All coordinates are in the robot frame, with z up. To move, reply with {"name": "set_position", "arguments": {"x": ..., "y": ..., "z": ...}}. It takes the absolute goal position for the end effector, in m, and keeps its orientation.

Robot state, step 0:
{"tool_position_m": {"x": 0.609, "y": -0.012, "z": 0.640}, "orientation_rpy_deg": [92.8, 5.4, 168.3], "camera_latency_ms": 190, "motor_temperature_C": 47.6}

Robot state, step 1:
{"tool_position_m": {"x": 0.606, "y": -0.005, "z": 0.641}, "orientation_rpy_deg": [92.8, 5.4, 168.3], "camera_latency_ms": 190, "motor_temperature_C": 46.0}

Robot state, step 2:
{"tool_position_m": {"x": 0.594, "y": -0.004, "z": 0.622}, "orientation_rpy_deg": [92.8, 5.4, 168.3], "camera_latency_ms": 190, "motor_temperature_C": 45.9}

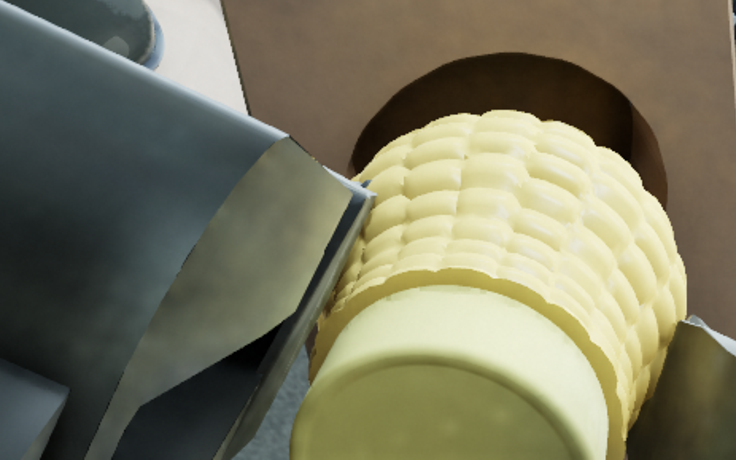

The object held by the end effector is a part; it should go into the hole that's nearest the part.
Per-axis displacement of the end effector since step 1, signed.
{"x": -0.012, "y": 0.001, "z": -0.019}

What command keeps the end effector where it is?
{"name": "set_position", "arguments": {"x": 0.594, "y": -0.004, "z": 0.622}}
